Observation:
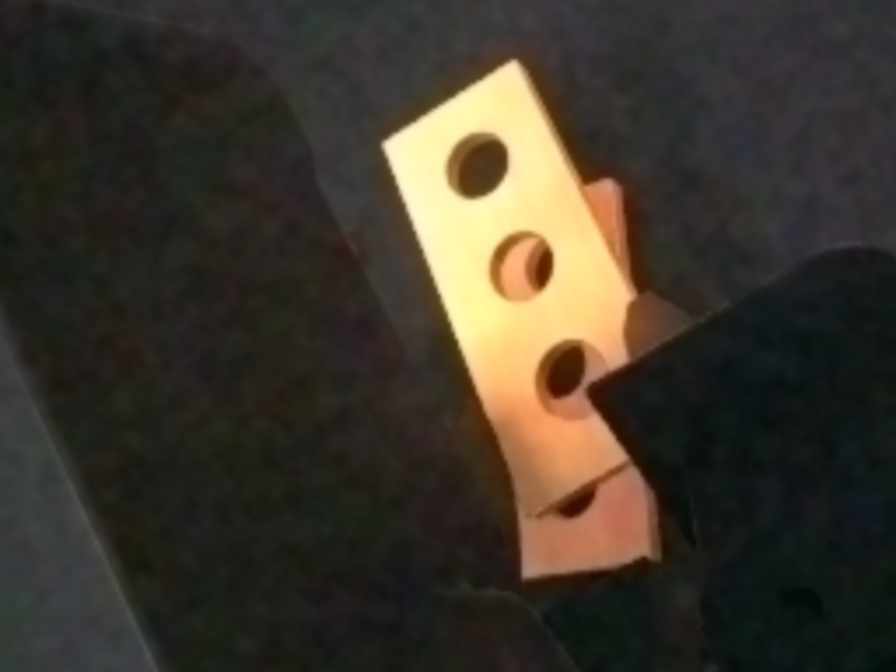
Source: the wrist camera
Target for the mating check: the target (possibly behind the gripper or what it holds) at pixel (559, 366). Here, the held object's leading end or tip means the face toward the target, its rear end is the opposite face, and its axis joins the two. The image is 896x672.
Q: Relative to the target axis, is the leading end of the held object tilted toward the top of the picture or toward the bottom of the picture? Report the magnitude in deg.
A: 0°

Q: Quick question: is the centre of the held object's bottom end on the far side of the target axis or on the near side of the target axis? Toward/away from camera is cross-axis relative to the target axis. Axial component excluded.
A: near side

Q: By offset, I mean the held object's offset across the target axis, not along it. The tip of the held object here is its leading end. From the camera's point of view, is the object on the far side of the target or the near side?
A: The near side

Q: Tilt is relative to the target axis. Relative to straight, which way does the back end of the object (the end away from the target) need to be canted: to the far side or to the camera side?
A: Far side

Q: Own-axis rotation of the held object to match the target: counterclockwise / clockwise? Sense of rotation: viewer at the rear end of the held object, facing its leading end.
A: clockwise

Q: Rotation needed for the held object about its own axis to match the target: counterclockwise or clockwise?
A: clockwise
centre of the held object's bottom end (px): (531, 272)
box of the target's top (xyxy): [485, 175, 653, 585]
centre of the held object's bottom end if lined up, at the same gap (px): (476, 333)
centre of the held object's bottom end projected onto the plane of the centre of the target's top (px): (608, 313)
